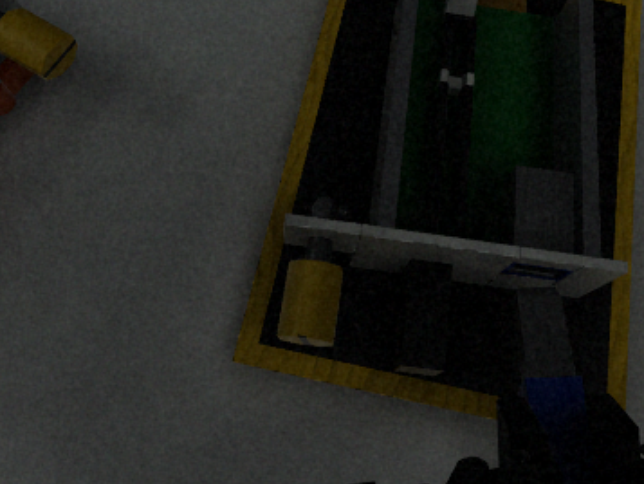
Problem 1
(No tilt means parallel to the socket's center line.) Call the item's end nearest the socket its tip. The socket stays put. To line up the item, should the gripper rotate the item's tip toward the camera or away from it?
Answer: Rotate the tip 6° toward the camera.
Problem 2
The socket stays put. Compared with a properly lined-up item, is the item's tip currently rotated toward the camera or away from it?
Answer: The tip is rotated 6° away from the camera.
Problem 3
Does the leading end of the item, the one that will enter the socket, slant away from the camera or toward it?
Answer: away
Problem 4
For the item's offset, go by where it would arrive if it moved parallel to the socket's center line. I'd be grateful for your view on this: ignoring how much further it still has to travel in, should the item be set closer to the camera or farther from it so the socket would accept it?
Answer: farther
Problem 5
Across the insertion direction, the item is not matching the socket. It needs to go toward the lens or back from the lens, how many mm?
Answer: Back from the lens, 3.3 mm.
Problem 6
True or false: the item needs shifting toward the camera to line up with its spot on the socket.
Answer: False
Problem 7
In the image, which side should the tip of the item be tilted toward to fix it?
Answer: Right
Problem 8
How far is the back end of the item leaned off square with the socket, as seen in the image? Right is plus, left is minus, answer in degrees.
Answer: 9°
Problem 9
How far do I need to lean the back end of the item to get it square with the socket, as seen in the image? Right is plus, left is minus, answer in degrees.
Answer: -9°
